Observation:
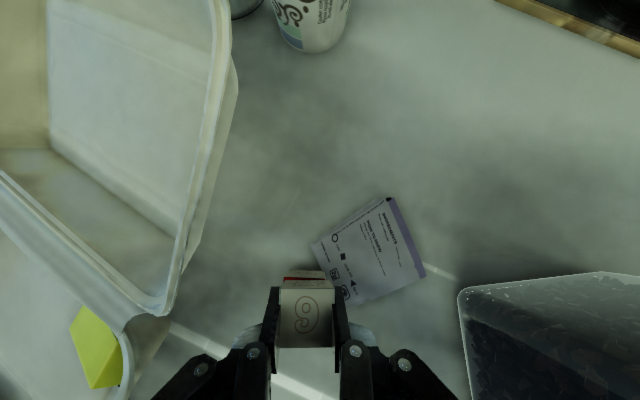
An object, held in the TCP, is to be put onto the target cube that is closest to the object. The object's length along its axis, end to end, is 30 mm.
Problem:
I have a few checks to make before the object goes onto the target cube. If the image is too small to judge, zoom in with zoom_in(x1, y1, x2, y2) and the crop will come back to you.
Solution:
zoom_in(260, 240, 360, 340)
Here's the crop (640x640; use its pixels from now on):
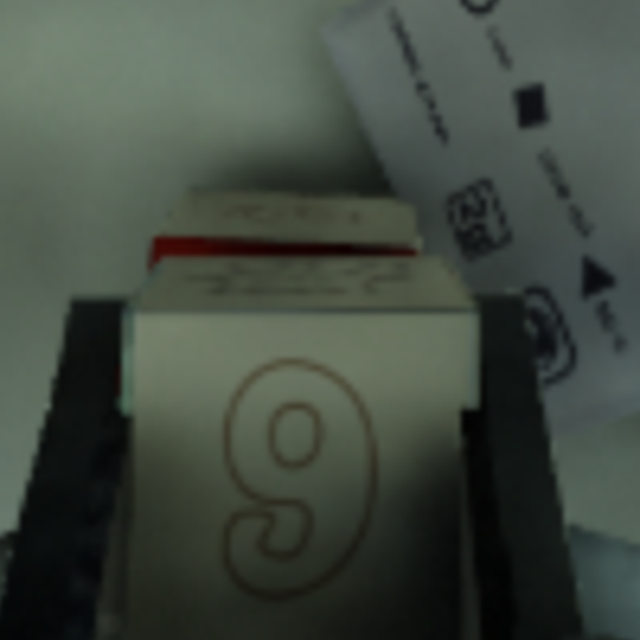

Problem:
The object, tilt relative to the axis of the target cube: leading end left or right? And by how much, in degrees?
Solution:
1° left

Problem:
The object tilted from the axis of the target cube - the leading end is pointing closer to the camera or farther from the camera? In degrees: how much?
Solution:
4° farther

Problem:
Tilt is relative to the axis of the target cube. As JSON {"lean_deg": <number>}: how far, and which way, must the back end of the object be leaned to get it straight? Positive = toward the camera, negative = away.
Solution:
{"lean_deg": -4}
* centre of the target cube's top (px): (279, 385)
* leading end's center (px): (303, 408)
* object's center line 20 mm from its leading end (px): (301, 462)
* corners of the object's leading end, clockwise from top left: (160, 256), (449, 255), (451, 564), (151, 567)
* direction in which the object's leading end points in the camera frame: [-0.04, 0.19, 0.98]
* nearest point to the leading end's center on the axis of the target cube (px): (275, 405)
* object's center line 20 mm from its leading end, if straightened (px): (293, 479)
